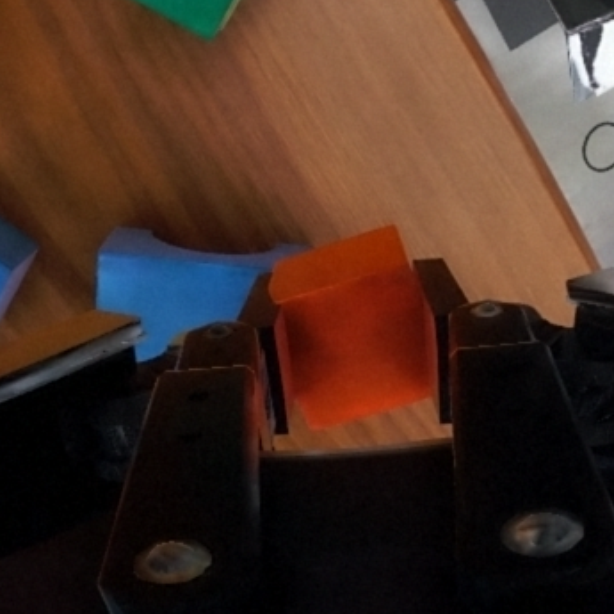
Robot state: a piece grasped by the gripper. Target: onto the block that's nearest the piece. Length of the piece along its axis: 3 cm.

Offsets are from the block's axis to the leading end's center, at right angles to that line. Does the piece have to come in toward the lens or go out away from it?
out
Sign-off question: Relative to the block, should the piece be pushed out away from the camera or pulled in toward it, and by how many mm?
Out away from the camera, 1.6 mm
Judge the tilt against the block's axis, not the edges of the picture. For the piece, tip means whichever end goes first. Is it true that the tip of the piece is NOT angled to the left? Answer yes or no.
yes
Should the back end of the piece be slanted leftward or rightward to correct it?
It should be slanted rightward.
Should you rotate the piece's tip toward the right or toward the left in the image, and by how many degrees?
Toward the left, 11°
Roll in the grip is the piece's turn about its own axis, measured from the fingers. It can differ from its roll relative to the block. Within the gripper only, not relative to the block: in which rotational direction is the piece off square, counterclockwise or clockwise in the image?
Counterclockwise
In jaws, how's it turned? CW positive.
-13°
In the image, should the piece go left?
Yes
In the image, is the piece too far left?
No
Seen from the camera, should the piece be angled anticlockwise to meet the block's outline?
No
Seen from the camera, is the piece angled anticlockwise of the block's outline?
Yes
